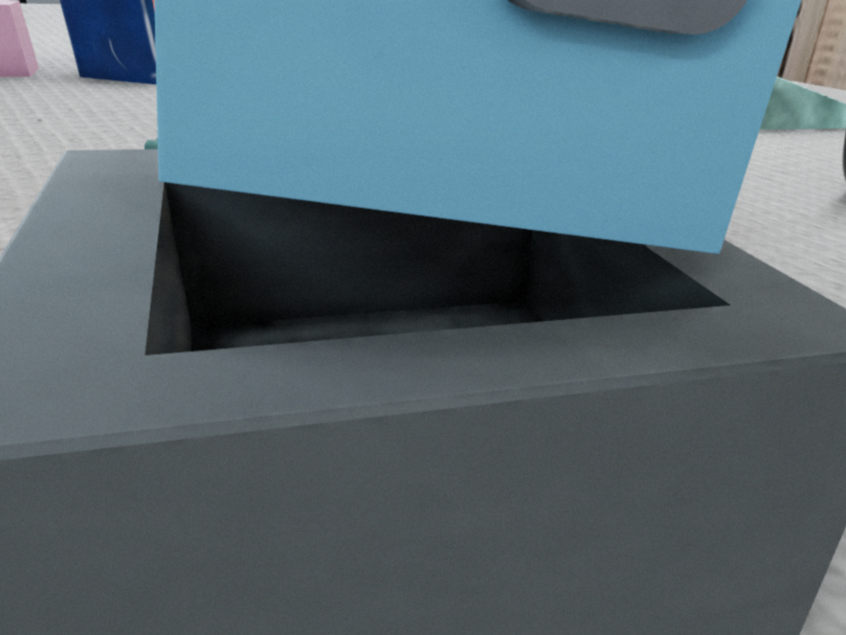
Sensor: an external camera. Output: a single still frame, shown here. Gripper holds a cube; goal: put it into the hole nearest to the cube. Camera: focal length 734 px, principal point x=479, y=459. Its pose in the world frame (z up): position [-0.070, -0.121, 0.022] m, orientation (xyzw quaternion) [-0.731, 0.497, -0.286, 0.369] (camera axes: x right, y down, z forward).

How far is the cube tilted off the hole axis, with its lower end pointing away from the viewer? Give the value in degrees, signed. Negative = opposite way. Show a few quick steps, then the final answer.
Lower end at x=410, y=175
10 mm back along its center line: x=423, y=76
If it were straight, that would be at x=410, y=76
The difference has a component of 1.6 px away from the viewer
At about 1.33 px/mm, that's 1.6 / 1.33 = 1.2 mm
Its back end leans asin(1.2 / 10) = 7° that way, so its lower end points toward the viewer
Answer: -7

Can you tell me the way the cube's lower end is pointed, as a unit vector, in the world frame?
[-0.16, 0.08, -0.98]

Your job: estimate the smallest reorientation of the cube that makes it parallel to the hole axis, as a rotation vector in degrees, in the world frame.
[-4, -9, 0]

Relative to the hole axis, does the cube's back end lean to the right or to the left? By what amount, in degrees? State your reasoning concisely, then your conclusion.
Lower end at x=410, y=175
10 mm back along its center line: x=423, y=76
If it were straight, that would be at x=410, y=76
The difference has a component of 13.0 px to the right
At about 9.51 px/mm, that's 13.0 / 9.51 = 1.4 mm
Its back end leans asin(1.4 / 10) = 8° that way, so its lower end points to the left
Answer: 8° right

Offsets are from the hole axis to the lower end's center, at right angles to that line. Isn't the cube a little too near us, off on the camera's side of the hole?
No

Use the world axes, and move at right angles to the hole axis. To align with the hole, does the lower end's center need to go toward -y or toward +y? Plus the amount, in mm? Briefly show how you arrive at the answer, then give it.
Move to the right ≈ -0.6 mm, along [0.42, -0.91, 0.00]
Move away from the viewer ≈ -0.6 mm, along [0.91, 0.42, 0.00]
y: -0.6 × -0.91 + -0.6 × 0.42 = 0.3 mm
Answer: 0.3 mm +y
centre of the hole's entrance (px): x=405, y=232
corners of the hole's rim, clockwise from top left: x=164, y=180, x=537, y=171, x=734, y=305, x=142, y=355
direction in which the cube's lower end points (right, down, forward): [-0.18, 0.88, 0.45]
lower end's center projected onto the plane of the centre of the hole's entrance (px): x=410, y=231
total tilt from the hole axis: 10°
